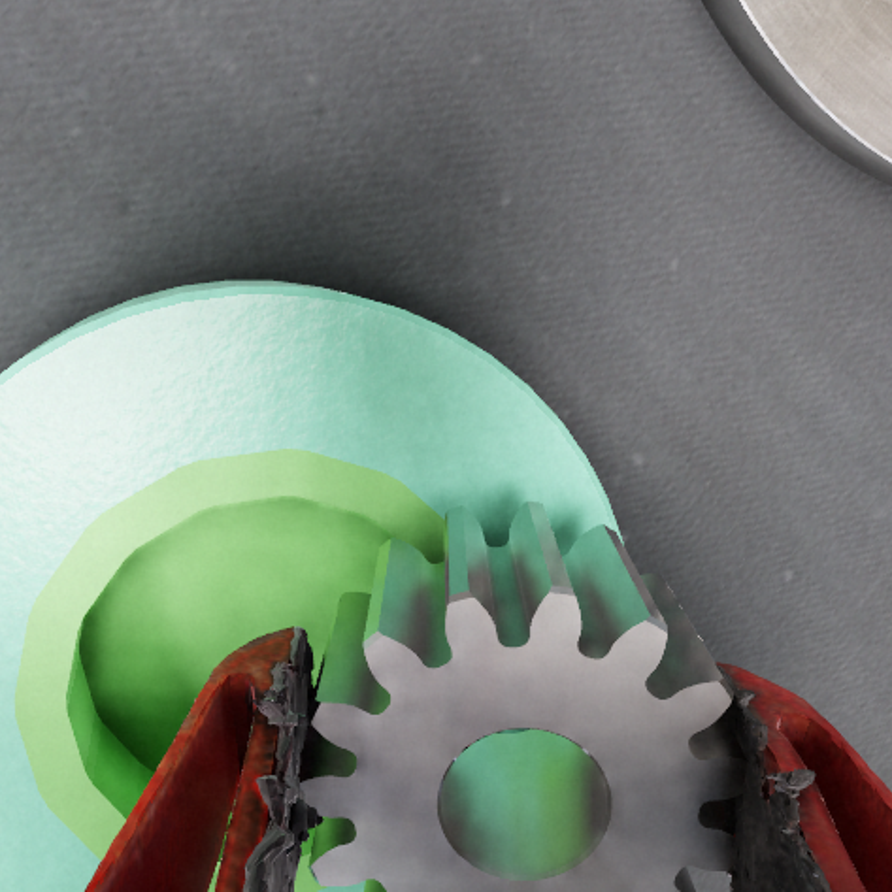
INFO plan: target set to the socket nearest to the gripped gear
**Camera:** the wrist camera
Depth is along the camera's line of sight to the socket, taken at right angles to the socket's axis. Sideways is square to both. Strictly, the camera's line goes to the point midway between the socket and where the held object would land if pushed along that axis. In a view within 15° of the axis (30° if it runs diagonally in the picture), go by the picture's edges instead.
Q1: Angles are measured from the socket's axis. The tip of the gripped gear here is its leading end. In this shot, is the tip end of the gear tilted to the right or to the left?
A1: It's tilted to the right.

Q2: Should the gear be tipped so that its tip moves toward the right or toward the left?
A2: Its tip should move toward the left.
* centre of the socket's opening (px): (271, 686)
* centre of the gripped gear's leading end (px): (505, 673)
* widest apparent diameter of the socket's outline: 398 px
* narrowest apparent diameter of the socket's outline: 356 px
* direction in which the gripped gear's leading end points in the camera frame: [0.05, -0.24, 0.97]
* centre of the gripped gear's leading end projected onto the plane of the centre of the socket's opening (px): (486, 649)
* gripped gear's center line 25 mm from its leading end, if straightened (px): (596, 789)
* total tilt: 16°
